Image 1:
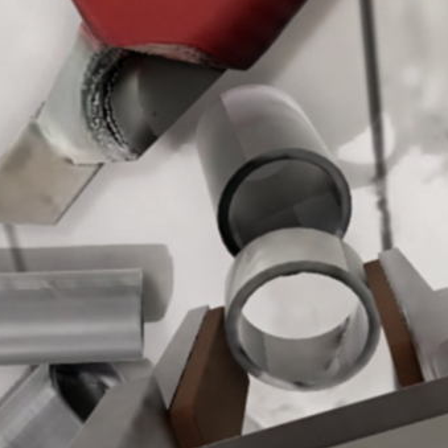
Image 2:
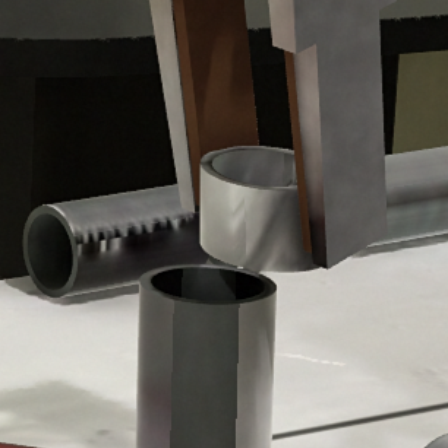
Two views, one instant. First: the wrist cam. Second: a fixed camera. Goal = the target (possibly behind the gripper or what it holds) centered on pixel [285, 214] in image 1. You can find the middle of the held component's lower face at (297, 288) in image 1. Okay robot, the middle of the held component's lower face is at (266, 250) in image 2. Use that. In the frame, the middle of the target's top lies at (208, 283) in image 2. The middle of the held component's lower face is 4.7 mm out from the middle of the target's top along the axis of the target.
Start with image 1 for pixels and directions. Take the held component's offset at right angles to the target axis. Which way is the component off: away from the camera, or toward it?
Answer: away
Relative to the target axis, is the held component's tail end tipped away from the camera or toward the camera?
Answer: toward
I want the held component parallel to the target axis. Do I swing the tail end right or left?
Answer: right
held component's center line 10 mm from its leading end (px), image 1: (301, 314)
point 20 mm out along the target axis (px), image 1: (300, 263)
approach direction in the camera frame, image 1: [-0.12, -0.39, 0.91]
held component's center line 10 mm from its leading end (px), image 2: (269, 201)
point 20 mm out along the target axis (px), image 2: (213, 180)
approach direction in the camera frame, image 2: [-0.05, 0.96, 0.29]
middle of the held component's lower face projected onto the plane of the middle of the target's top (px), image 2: (265, 274)
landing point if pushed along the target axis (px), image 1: (294, 276)
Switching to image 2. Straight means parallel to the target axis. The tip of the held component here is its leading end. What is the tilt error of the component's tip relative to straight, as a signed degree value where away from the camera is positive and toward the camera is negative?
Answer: +5°
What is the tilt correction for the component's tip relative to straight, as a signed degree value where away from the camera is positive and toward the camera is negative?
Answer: -5°
